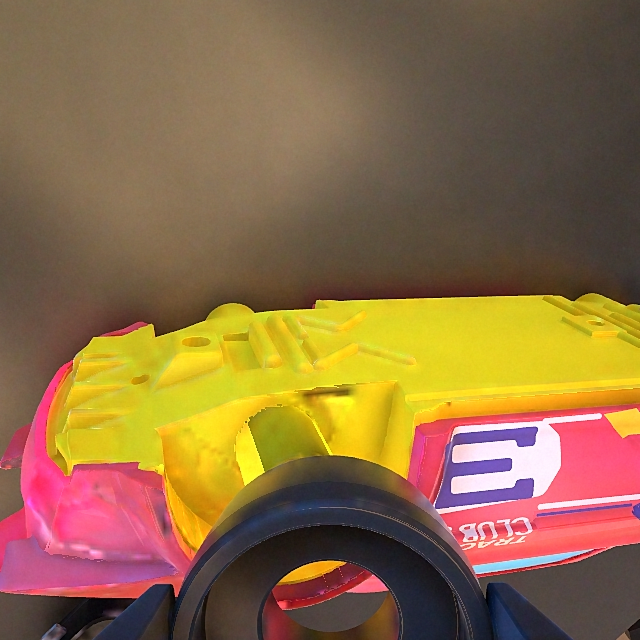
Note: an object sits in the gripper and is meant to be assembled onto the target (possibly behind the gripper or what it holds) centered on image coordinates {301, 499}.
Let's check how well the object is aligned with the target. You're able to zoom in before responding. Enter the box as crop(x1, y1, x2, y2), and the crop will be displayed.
crop(130, 260, 510, 640)
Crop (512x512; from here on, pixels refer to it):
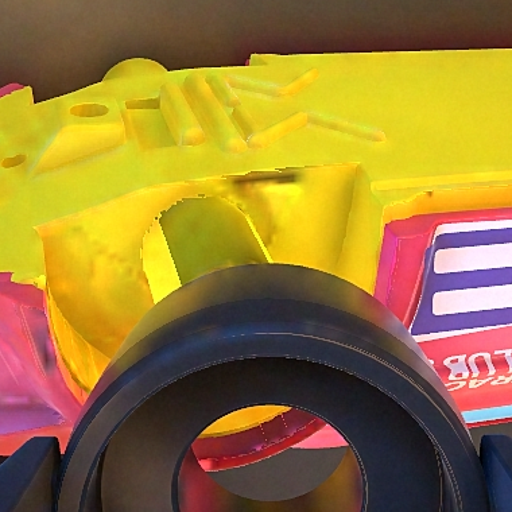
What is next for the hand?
Swing the object's back end 11° to the right and 15° away from the viewer, pivoting on its leading end. Move the object 2 mm toward the viewer. Then push it straight on.
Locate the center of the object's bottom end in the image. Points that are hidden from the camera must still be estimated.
x=269, y=423
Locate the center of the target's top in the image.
x=230, y=323
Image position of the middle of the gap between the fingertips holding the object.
x=269, y=480
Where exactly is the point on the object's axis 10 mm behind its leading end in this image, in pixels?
x=269, y=467
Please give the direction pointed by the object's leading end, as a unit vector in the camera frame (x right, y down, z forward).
[0.01, -0.14, 0.99]
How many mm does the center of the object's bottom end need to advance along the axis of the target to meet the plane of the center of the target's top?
20 mm
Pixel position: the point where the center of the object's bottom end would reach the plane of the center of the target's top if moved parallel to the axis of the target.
x=233, y=334
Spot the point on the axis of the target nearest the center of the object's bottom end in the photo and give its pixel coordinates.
x=266, y=411
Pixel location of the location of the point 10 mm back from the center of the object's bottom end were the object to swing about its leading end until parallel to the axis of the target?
x=291, y=478
